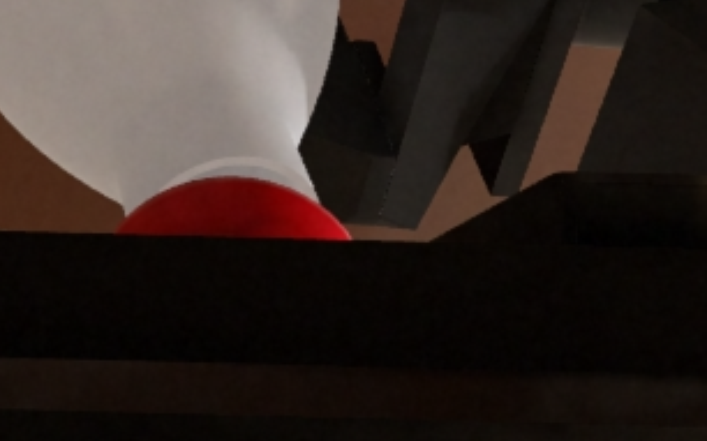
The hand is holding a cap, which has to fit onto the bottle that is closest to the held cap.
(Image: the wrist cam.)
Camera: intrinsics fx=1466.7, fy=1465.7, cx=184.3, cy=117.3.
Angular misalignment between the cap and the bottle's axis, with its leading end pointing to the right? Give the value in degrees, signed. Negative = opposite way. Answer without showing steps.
9
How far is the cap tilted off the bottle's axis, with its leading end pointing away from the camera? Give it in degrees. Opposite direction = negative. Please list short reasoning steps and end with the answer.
Leading end at (230, 298)
10 mm back along its center line: (230, 346)
If it were straight, that would be at (249, 360)
The difference has a component of 16.0 px nearer to the camera
At about 6.61 px/mm, that's 16.0 / 6.61 = 2.4 mm
Its back end leans asin(2.4 / 10) = 14° that way, so its leading end points further from the camera
Answer: 14
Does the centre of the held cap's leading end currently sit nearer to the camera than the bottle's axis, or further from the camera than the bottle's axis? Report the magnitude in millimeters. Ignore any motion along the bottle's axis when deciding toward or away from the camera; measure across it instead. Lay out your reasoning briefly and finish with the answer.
Leading end at (230, 298), bottle at (229, 235)
Gap along the axis ≈ 21.0 mm
Pushed straight on, it lands at (195, 186)
Its miss has a component of 57.0 px nearer to the camera
Scale that way ≈ 6.06 px/mm
Offset = 57.0 / 6.06 = 9.4 mm
Answer: nearer, 9.4 mm
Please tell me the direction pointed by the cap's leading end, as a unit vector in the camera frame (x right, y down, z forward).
[0.03, -0.40, 0.92]
